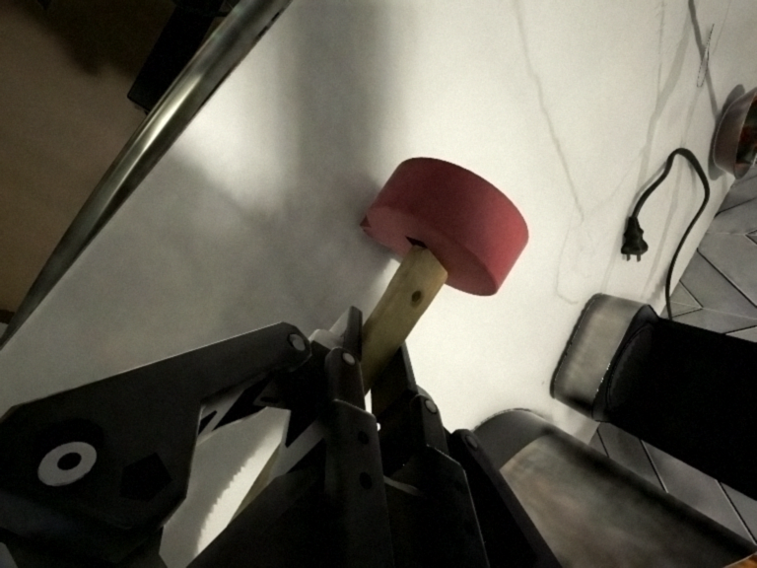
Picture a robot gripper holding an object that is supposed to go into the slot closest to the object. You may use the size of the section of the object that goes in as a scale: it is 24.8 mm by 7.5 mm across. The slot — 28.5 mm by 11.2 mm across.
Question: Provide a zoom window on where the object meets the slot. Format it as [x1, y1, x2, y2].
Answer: [340, 210, 530, 400]
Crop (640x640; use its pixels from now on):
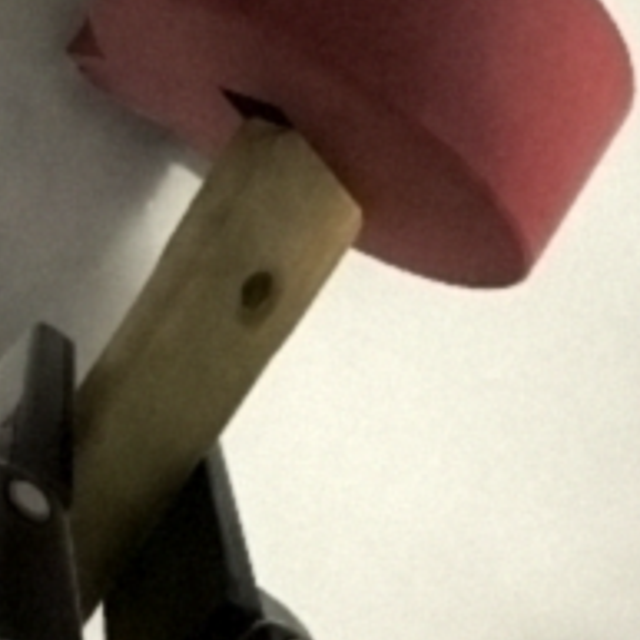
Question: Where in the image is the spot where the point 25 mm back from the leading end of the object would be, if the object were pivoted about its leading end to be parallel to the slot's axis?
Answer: (212, 315)
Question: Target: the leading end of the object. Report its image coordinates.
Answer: (312, 164)
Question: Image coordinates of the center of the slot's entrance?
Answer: (292, 153)
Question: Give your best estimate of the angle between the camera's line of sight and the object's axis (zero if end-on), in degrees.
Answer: 73.4
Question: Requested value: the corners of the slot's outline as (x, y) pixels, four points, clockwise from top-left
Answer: (216, 85), (278, 105), (362, 214), (303, 191)
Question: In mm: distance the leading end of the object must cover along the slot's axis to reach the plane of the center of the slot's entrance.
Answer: 0.3 mm
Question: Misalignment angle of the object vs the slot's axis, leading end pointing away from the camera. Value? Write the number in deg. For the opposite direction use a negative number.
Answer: 0.7
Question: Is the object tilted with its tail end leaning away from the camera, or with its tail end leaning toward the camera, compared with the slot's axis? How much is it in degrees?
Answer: 0.7 degrees toward
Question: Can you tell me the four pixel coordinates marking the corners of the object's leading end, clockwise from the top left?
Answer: (250, 110), (292, 121), (369, 213), (329, 200)
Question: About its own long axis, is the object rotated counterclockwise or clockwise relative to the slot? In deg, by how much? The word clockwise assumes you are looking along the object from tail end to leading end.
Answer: 3.8 degrees counterclockwise
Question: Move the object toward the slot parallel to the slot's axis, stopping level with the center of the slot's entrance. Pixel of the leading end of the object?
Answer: (313, 162)
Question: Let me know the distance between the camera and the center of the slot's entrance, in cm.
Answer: 13.5 cm
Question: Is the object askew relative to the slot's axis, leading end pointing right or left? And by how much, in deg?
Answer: 1.1 degrees left
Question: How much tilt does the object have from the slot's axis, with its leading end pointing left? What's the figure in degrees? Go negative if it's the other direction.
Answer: 1.1
